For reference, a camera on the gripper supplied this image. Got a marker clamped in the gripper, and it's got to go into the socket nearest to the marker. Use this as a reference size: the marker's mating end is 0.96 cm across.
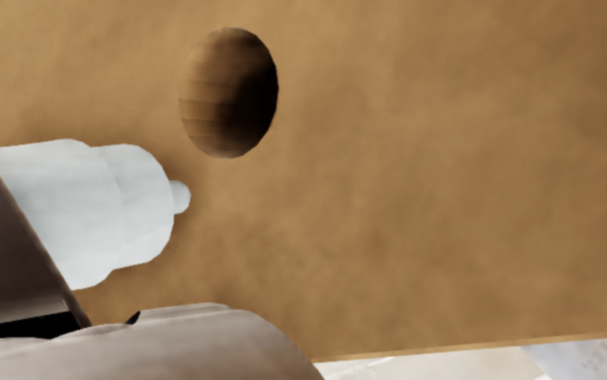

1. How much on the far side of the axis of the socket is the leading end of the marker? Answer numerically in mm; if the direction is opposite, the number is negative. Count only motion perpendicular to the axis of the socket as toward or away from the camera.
2.0
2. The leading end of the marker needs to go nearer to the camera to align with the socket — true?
Yes
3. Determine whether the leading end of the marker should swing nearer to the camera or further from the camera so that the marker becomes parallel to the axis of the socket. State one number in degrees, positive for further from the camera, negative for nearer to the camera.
-1
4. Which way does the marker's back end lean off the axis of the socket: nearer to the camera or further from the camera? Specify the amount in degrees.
Nearer, 1 degree
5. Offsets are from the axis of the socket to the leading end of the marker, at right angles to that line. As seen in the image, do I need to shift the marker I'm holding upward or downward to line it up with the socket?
upward
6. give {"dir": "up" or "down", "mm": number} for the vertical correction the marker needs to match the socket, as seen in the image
{"dir": "up", "mm": 8.7}
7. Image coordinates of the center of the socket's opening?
(226, 93)
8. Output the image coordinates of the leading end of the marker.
(185, 195)
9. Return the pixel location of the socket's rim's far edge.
(178, 93)
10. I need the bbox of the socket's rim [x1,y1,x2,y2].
[178, 26, 278, 159]
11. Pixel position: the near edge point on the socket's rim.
(278, 94)
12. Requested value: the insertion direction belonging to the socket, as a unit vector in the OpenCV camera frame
[0.69, -0.04, 0.72]
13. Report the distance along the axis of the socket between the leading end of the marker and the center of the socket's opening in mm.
2.2 mm
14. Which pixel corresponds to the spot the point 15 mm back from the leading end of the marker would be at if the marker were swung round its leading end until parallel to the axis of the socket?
(48, 194)
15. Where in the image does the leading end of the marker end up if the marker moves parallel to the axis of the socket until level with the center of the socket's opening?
(202, 195)
